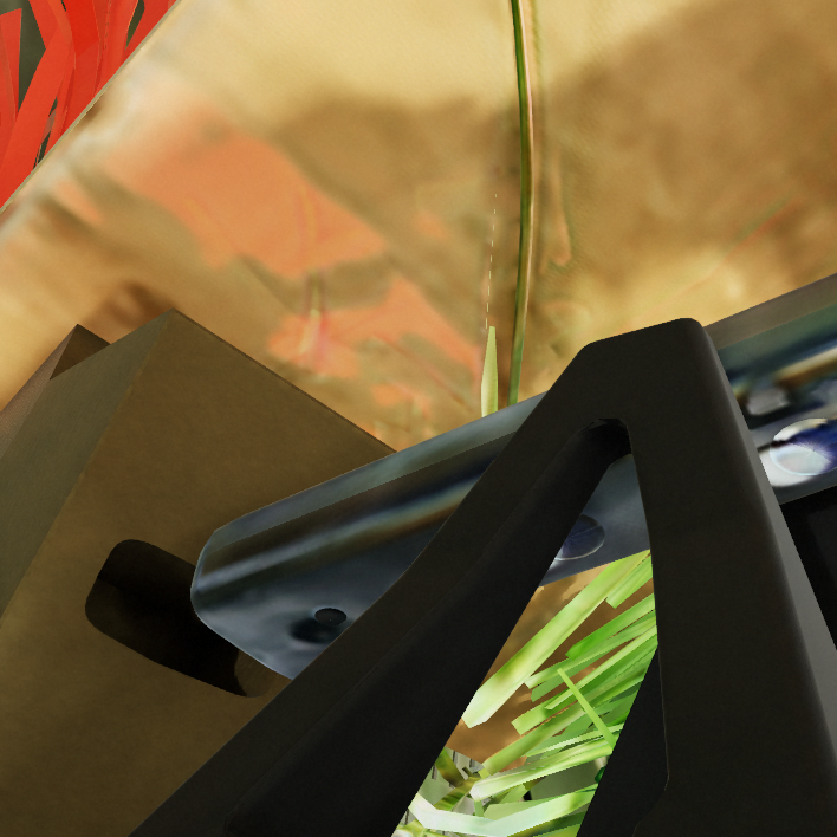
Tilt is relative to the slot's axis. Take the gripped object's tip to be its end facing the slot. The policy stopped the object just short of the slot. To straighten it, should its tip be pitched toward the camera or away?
Its tip should be pitched away from the camera.

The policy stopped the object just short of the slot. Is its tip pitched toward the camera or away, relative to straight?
Its tip is pitched toward the camera.

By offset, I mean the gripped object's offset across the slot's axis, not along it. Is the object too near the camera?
Yes

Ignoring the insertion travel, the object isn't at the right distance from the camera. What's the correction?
Move it farther from the camera.

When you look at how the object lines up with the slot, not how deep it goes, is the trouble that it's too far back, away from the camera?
No

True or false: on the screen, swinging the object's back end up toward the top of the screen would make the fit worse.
True
